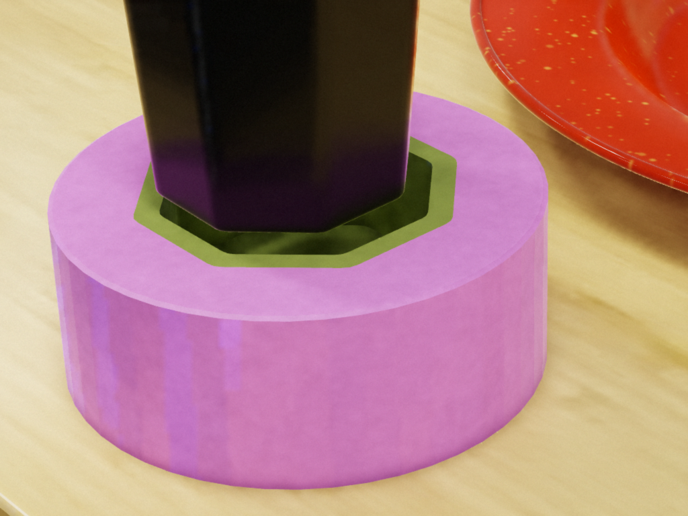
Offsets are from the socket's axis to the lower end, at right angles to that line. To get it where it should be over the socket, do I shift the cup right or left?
right
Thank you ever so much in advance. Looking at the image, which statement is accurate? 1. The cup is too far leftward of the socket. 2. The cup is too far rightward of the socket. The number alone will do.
1
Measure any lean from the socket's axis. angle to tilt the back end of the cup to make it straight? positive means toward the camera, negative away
-2°
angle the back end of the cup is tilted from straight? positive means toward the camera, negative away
+2°
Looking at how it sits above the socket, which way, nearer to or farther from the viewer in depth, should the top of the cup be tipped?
Away from the viewer
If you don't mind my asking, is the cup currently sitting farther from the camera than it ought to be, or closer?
closer
